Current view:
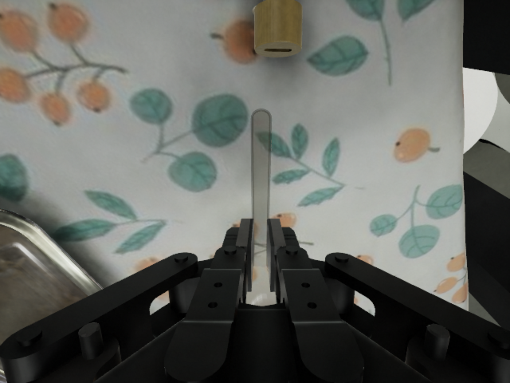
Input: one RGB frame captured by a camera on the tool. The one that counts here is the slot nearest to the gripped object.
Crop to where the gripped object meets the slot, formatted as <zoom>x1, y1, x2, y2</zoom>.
<zoom>130, 10, 330, 210</zoom>
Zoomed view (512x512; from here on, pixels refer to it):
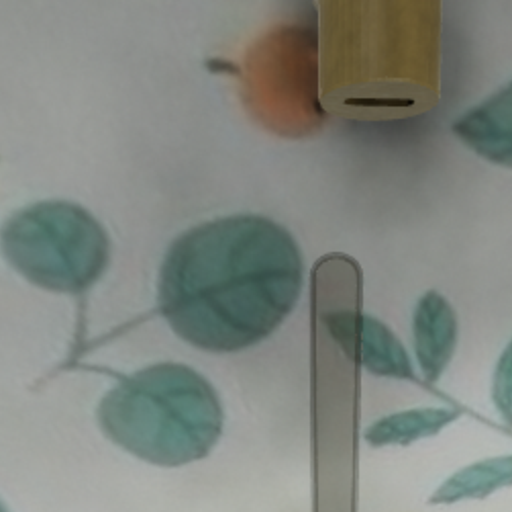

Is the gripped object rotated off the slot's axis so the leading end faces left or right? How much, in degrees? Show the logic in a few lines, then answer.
Leading end at (336, 251)
30 mm back along its center line: (335, 404)
If it were straight, that would be at (336, 406)
The difference has a component of 1.5 px left
At about 4.91 px/mm, that's 1.5 / 4.91 = 0.3 mm
Its tail end leans asin(0.3 / 30) = 1° that way, so its leading end points right
Answer: right, 1°

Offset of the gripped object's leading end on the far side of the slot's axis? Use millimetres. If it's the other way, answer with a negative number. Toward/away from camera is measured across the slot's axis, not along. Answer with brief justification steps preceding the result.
Leading end at (336, 251), slot at (379, 102)
Gap along the axis ≈ 26.5 mm
Pushed straight in, it lands at (335, 106)
Its miss has a component of 3.5 px away from the camera
Scale that way ≈ 1.76 px/mm
Offset = 3.5 / 1.76 = 2.0 mm
Answer: 2.0

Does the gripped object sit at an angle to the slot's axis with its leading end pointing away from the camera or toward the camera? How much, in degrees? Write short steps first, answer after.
If it were straight, the gripped object would be seen about 83° from end-on
It's seen about 88° from end-on
Its tail end leans 88 - 83 = 5° away from the camera, so its leading end points toward the camera
Answer: toward, 5°

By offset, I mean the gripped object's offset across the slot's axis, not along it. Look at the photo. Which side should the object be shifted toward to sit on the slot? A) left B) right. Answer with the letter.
B

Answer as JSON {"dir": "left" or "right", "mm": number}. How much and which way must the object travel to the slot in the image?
{"dir": "right", "mm": 8.1}

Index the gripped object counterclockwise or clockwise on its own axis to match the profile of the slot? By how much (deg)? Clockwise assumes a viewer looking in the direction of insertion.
clockwise, 12°

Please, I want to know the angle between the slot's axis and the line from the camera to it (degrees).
73°

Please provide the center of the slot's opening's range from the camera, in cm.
15.1 cm

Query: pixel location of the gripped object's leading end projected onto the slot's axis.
(378, 250)
